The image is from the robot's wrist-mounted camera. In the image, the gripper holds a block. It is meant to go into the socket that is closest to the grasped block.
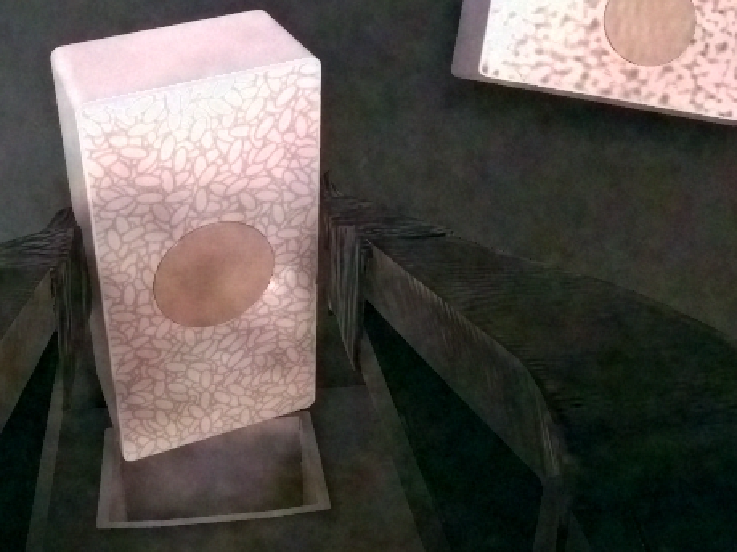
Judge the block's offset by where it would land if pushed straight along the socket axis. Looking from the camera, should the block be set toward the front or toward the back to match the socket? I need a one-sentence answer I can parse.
It should be set toward the front.
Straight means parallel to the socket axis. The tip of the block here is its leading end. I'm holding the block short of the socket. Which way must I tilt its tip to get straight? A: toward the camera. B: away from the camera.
A
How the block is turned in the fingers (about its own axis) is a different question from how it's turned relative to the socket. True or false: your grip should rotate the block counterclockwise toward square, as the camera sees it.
False
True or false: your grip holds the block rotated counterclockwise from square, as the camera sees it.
True
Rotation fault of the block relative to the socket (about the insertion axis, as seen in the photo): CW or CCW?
CCW
